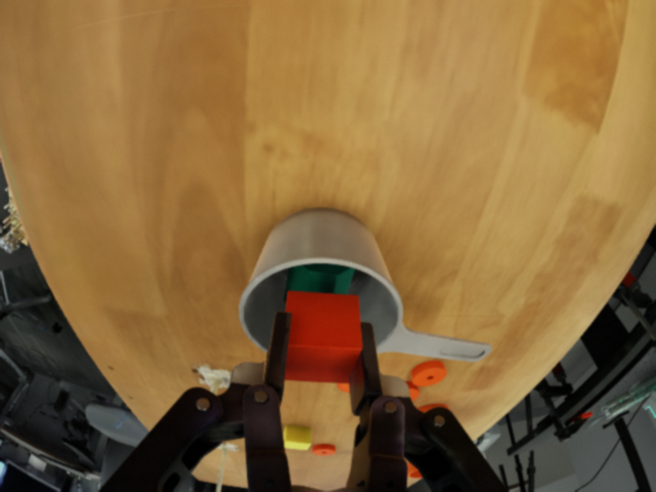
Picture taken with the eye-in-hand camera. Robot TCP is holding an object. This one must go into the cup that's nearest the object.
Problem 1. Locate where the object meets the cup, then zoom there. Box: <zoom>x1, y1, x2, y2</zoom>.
<zoom>130, 120, 430, 420</zoom>
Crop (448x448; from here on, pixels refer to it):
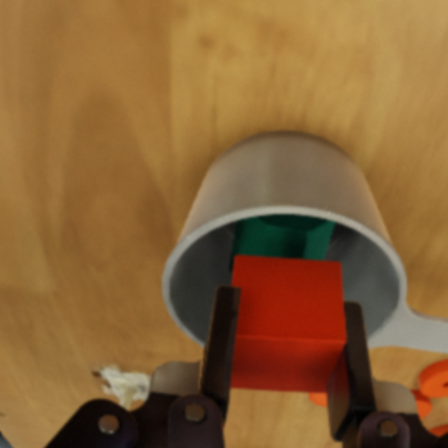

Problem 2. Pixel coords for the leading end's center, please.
[284, 286]

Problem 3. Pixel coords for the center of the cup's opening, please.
[284, 303]

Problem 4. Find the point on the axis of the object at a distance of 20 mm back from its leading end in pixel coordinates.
[283, 334]

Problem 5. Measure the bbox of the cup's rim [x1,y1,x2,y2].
[169, 214, 398, 365]

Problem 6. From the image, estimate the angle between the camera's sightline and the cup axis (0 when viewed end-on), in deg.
50

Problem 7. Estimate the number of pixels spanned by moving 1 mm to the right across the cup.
2.8

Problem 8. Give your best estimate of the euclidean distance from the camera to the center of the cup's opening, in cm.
16.8 cm

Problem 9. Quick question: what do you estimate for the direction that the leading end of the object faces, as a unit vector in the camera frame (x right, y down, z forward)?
[-0.01, -0.57, 0.82]

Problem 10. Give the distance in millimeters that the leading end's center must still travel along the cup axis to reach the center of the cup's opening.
1.1 mm

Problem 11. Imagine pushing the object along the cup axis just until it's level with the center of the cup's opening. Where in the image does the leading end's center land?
[284, 284]

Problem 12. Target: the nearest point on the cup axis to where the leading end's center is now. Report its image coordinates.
[284, 306]

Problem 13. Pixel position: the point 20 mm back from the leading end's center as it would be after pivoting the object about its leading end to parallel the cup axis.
[284, 334]

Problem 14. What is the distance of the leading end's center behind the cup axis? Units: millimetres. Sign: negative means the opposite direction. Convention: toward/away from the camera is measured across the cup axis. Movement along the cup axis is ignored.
-10.1

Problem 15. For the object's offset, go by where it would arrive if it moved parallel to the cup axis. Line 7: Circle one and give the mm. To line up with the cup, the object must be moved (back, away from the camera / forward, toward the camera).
Back, away from the camera, 10.1 mm

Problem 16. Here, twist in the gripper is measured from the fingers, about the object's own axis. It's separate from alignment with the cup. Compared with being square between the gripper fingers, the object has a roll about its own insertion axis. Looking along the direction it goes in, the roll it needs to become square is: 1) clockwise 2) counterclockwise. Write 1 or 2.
1

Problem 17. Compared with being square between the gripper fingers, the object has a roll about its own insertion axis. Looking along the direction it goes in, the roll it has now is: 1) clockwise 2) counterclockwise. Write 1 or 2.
2

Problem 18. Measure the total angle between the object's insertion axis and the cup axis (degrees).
1
